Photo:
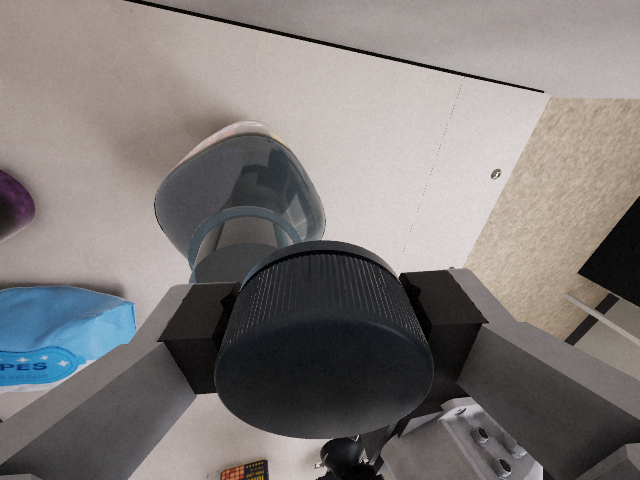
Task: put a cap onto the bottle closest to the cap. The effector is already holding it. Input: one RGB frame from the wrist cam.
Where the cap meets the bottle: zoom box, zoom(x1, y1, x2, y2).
zoom(100, 120, 460, 480)
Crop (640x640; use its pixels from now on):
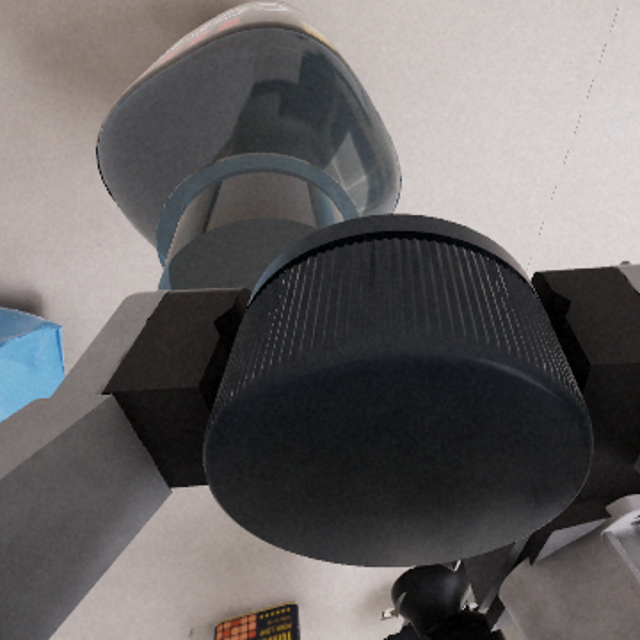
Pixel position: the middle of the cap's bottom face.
(393, 337)
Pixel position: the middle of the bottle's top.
(265, 302)
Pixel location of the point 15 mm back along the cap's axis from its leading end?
(398, 446)
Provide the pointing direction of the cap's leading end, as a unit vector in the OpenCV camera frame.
[-0.03, -0.51, 0.86]
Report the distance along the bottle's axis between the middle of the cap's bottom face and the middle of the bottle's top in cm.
1.7 cm
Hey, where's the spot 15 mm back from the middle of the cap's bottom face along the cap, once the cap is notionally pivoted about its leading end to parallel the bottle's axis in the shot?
(429, 443)
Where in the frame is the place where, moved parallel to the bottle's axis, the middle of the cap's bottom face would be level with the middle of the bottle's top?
(368, 260)
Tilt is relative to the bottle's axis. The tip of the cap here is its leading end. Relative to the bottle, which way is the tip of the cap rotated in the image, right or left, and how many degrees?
Right, 12 degrees
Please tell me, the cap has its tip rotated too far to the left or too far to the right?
Too far to the right.
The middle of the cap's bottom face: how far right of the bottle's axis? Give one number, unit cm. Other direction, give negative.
1.8
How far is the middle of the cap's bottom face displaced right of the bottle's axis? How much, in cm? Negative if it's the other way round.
1.8
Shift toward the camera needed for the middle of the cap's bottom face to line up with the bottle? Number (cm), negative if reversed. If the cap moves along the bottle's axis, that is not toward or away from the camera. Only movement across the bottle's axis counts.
-0.5
